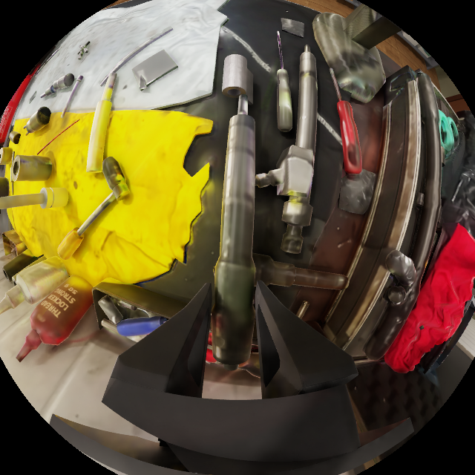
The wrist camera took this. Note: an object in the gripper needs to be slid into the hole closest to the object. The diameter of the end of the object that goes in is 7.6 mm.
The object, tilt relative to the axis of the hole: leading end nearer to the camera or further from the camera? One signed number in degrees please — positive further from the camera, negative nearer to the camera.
+15

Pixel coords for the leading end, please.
[243, 96]

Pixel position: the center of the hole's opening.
[234, 92]

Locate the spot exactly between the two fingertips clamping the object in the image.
[233, 288]

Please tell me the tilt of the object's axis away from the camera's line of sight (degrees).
45°

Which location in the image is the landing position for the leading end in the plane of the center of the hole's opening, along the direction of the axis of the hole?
[243, 95]

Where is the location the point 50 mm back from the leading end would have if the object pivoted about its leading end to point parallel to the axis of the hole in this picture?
[241, 151]
